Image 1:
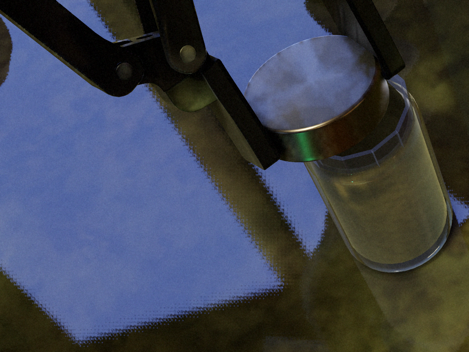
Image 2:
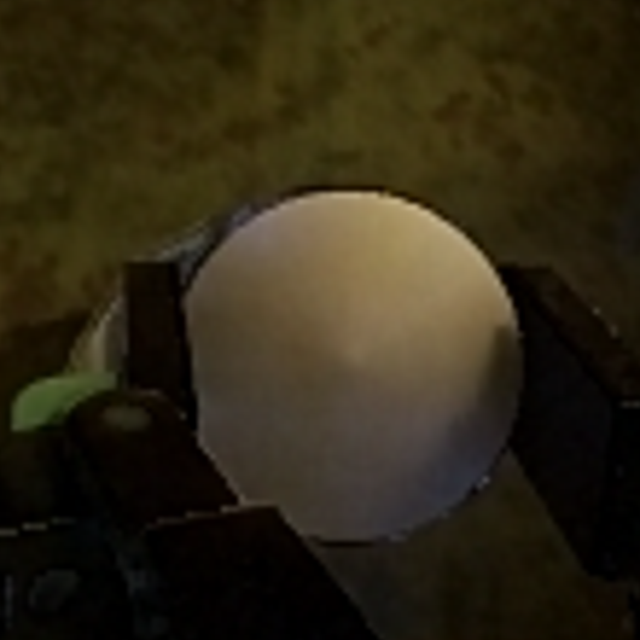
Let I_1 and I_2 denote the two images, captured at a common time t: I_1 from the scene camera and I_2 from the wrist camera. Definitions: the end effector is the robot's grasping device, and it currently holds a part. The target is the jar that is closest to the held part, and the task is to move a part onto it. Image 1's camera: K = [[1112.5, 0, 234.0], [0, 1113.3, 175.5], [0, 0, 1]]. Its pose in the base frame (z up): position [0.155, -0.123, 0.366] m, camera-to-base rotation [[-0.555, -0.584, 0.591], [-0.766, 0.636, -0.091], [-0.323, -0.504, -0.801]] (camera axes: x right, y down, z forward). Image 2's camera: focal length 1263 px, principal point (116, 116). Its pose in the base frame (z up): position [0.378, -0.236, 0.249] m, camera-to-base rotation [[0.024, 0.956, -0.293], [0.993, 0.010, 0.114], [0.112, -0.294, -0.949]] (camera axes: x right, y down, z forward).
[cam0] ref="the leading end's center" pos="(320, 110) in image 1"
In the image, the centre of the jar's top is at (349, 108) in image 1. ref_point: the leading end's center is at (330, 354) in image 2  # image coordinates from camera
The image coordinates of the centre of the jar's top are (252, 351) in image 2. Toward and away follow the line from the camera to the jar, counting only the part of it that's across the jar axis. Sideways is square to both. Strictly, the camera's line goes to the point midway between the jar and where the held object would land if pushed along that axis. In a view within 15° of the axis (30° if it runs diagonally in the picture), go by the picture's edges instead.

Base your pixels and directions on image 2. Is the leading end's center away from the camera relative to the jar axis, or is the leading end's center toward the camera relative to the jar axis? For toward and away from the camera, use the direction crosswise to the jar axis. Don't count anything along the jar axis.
Away
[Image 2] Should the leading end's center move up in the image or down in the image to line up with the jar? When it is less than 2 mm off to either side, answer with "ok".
Up
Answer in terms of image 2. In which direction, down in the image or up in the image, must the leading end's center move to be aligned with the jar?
Up
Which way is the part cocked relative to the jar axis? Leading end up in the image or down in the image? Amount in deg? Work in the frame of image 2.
Up, 8°
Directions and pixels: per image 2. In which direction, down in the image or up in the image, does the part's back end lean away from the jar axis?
Down
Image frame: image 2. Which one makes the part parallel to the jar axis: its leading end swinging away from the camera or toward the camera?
Toward
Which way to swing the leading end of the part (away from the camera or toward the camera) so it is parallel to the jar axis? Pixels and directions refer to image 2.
Toward
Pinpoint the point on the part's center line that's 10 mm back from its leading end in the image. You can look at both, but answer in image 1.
(311, 87)
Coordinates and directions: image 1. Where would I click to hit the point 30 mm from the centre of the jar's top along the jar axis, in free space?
(325, 52)
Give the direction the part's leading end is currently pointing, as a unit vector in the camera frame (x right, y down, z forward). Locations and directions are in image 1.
[0.34, 0.68, 0.65]
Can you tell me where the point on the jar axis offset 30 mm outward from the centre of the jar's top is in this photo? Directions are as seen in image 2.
(309, 320)
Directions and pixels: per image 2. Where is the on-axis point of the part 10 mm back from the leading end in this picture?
(344, 361)
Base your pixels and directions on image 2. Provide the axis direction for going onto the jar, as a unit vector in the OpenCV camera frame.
[-0.11, 0.29, 0.95]
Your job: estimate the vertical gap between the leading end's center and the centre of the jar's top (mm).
7 mm
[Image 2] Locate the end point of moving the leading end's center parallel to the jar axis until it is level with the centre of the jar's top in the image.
(316, 360)
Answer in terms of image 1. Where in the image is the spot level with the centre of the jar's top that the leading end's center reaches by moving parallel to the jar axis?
(326, 123)
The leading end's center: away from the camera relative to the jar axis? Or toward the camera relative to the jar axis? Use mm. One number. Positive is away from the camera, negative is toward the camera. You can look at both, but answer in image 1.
-2
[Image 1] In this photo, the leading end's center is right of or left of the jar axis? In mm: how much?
Left, 9 mm
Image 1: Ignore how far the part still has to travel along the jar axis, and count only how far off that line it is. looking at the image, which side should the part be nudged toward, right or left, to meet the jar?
right
